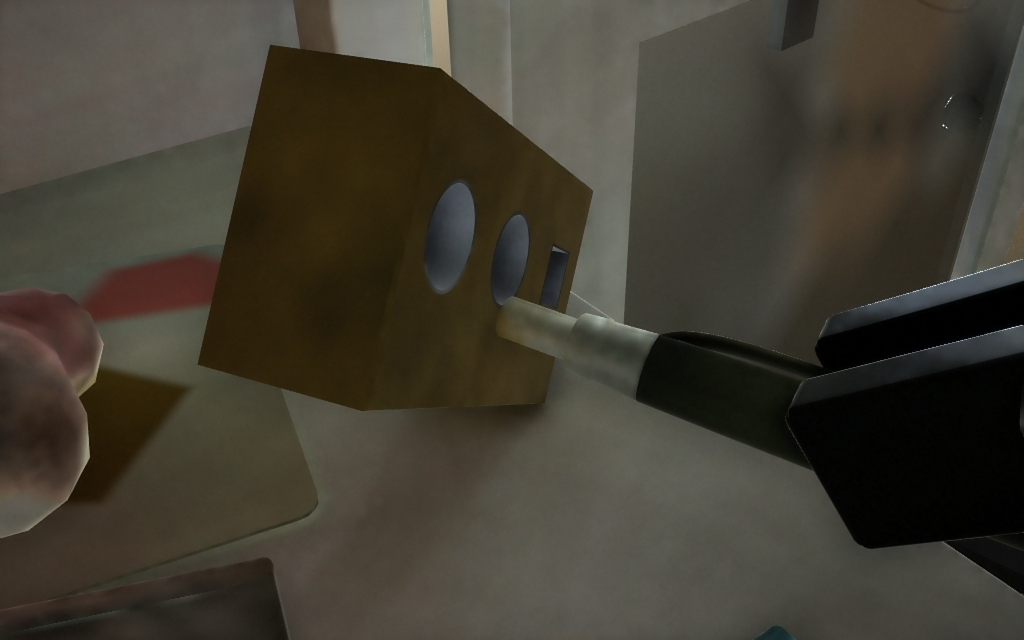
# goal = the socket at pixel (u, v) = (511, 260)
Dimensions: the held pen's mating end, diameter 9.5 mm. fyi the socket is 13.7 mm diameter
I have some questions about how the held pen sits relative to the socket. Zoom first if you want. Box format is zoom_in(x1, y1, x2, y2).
zoom_in(390, 160, 770, 540)
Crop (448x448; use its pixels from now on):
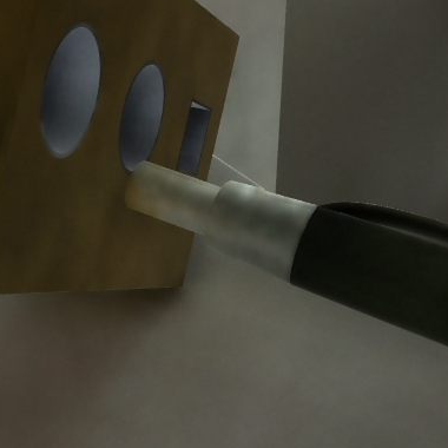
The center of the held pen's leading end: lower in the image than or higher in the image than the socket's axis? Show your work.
Leading end at [134, 183], socket at [142, 118]
Gap along the axis ≈ 2.3 mm
Pushed straight in, it lands at [117, 179]
Its miss has a component of 65.2 px down in the image
Scale that way ≈ 8.02 px/mm
Offset = 65.2 / 8.02 = 8.1 mm
=> lower
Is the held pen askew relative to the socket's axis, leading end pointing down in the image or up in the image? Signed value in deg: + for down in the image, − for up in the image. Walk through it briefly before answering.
Leading end at [134, 183]
30 mm back along its center line: [368, 268]
If it were straight, that would be at [376, 238]
The difference has a component of 30.5 px down in the image
At about 8.79 px/mm, that's 30.5 / 8.79 = 3.5 mm
Its tail end leans asin(3.5 / 30) = 7° that way, so its leading end points up in the image
=> -7
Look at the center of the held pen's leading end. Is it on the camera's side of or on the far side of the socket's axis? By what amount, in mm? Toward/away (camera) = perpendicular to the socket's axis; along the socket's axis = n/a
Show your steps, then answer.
Leading end at [134, 183], socket at [142, 118]
Gap along the axis ≈ 2.3 mm
Pushed straight in, it lands at [117, 179]
Its miss has a component of 11.2 px towards the camera
Scale that way ≈ 2.84 px/mm
Offset = 11.2 / 2.84 = 3.9 mm
=> 3.9 mm to the camera's side
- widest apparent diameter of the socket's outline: 108 px
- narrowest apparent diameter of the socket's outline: 38 px
